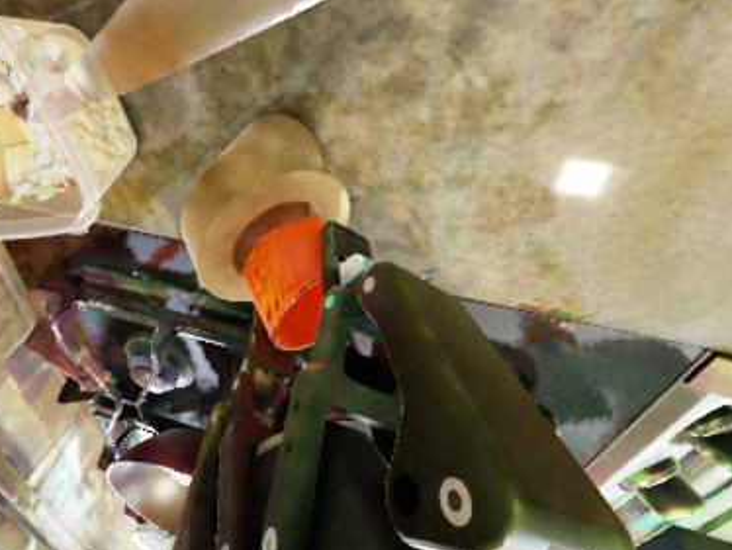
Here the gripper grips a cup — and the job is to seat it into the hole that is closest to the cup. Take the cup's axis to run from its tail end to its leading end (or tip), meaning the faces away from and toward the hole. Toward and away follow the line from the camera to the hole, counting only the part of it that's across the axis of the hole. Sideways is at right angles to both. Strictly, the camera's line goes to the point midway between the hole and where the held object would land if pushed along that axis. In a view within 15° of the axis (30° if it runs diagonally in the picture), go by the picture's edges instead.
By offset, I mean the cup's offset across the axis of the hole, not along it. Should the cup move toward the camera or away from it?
toward

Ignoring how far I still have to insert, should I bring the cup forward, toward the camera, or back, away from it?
I should bring it forward.
